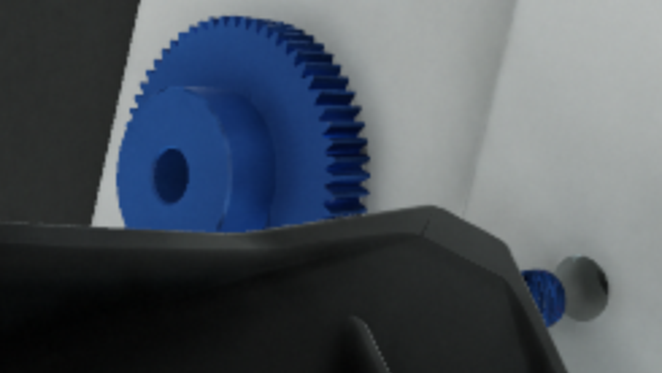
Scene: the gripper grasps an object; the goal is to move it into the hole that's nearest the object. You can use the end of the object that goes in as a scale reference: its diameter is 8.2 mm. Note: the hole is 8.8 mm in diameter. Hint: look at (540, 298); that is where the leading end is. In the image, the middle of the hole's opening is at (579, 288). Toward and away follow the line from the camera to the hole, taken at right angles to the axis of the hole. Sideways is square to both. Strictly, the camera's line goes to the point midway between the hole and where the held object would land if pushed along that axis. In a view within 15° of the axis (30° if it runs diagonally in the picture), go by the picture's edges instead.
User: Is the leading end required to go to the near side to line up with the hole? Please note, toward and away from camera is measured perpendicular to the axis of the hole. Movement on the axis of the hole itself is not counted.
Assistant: Yes
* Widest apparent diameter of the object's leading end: 60 px
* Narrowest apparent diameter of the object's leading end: 51 px
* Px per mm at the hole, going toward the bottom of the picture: 7.3
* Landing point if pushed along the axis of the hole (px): (558, 292)
